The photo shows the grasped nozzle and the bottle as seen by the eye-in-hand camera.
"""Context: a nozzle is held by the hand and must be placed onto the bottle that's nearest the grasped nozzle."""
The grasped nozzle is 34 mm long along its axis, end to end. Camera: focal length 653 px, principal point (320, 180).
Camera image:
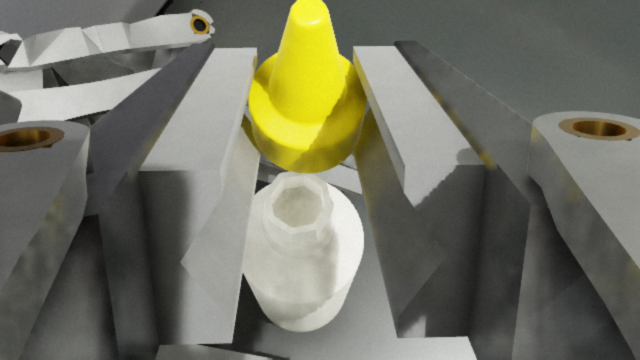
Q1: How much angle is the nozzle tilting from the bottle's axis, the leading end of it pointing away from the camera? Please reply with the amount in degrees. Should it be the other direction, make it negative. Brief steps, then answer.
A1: If it were straight, the nozzle would be seen about 23° from end-on
It's seen about 27° from end-on
Its top leans 27 - 23 = 4° further from the camera, so its leading end points nearer to the camera
=> -4
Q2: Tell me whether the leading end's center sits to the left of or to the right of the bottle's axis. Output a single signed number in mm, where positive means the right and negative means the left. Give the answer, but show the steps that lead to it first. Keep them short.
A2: Leading end at (307, 125), bottle at (297, 200)
Gap along the axis ≈ 29.7 mm
Pushed straight on, it lands at (306, 175)
Its miss has a component of 8.9 px to the right
Scale that way ≈ 4.44 px/mm
Offset = 8.9 / 4.44 = 2.0 mm
=> +2.0
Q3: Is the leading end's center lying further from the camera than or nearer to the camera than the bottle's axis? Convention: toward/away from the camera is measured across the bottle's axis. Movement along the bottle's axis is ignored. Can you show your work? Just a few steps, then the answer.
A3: Leading end at (307, 125), bottle at (297, 200)
Gap along the axis ≈ 29.7 mm
Pushed straight on, it lands at (306, 175)
Its miss has a component of 24.8 px further from the camera
Scale that way ≈ 4.25 px/mm
Offset = 24.8 / 4.25 = 5.8 mm
=> Further
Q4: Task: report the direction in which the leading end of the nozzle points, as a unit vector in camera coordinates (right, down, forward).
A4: [-0.03, 0.38, 0.92]
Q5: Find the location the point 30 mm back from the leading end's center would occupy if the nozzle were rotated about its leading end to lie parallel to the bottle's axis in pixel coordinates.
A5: (307, 42)
